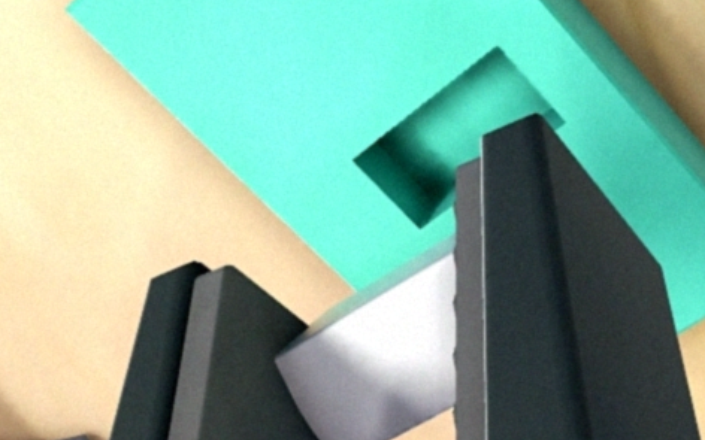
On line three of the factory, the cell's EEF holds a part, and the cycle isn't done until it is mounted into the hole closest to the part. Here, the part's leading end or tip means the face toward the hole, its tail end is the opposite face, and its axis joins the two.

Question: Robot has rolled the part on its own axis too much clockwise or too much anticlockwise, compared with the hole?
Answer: clockwise

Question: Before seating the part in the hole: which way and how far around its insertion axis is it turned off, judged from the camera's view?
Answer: clockwise 4°

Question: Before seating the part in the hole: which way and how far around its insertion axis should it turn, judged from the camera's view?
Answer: counterclockwise 4°

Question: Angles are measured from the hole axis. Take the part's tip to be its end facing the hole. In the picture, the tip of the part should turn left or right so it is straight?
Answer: left

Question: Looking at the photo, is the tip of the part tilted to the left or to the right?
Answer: To the right.

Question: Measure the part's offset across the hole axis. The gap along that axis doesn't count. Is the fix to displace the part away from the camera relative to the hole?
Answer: Yes

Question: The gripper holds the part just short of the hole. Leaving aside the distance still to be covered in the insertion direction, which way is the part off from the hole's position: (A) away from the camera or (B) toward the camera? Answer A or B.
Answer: B

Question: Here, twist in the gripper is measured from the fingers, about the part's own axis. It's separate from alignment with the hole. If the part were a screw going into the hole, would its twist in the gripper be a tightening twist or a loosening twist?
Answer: It would be a loosening twist of 9 degrees.

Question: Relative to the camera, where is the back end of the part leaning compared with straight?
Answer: Toward the camera

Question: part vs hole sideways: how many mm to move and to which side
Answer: 3.6 mm, left

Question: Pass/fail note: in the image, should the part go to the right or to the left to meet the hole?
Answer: To the left
